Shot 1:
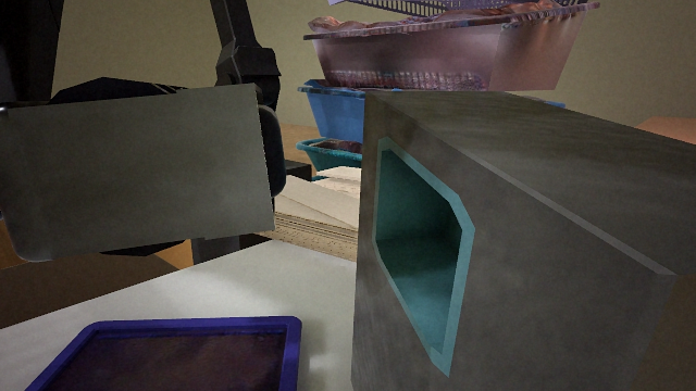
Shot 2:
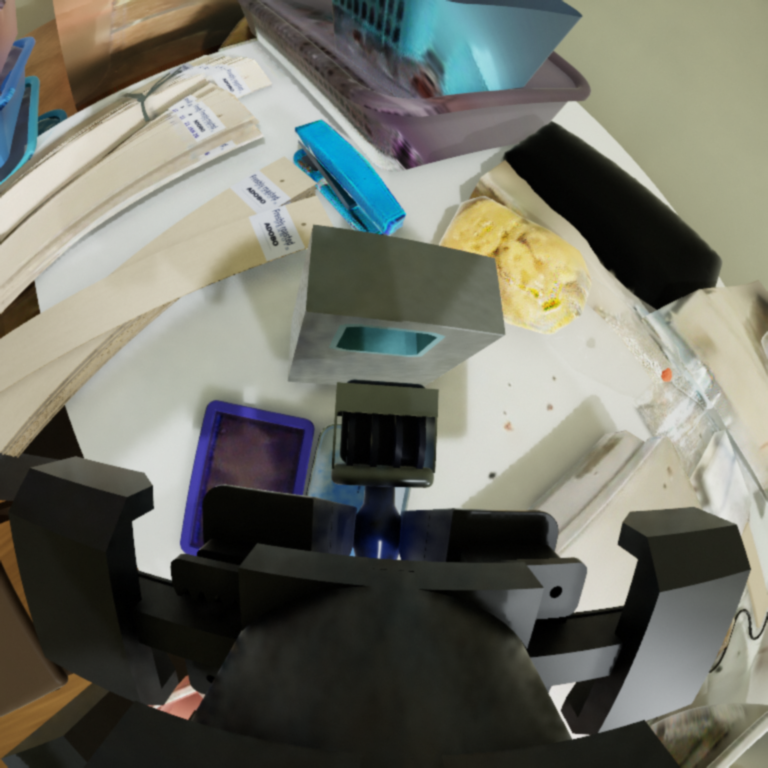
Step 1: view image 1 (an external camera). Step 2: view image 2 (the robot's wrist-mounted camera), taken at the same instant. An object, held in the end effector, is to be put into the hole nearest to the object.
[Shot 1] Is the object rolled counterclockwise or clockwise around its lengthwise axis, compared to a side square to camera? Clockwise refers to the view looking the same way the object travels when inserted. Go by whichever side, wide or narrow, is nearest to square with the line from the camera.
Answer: clockwise

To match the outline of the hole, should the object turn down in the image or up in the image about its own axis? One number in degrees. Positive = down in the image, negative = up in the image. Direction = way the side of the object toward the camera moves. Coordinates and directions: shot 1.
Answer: 9.8

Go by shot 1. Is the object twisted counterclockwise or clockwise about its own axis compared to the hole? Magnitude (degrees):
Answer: counterclockwise, 9.8°
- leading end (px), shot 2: (385, 383)
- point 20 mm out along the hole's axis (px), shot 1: (317, 243)
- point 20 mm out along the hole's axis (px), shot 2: (385, 381)
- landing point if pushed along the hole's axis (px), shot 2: (384, 324)
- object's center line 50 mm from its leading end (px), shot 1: (9, 174)
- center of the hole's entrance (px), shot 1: (406, 236)
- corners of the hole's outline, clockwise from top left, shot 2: (347, 325), (439, 335), (415, 356), (334, 348)
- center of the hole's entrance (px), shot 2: (385, 342)
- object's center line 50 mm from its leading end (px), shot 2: (379, 503)

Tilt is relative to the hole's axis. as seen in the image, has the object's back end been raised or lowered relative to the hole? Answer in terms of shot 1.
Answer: it's been lowered.

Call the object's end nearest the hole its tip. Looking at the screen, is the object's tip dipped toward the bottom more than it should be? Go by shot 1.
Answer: No
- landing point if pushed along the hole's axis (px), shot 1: (404, 140)

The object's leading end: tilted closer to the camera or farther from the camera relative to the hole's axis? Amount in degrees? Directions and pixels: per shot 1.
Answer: closer, 3.8°
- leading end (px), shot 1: (282, 143)
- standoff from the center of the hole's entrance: 26 mm
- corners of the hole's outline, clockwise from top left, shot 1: (382, 141), (464, 216), (440, 364), (374, 247)

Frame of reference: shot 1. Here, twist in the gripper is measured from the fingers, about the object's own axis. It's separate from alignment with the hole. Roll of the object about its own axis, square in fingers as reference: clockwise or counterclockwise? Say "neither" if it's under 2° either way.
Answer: clockwise

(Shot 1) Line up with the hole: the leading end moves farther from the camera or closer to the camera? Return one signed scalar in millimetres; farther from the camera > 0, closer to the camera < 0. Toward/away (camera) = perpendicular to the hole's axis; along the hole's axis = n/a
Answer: 2

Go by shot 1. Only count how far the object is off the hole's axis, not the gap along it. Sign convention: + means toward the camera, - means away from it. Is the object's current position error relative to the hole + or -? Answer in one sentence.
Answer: The error is +.

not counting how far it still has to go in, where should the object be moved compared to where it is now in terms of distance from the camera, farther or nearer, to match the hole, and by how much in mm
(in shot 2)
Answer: farther, 21 mm

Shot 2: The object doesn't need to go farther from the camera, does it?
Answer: Yes, it does.
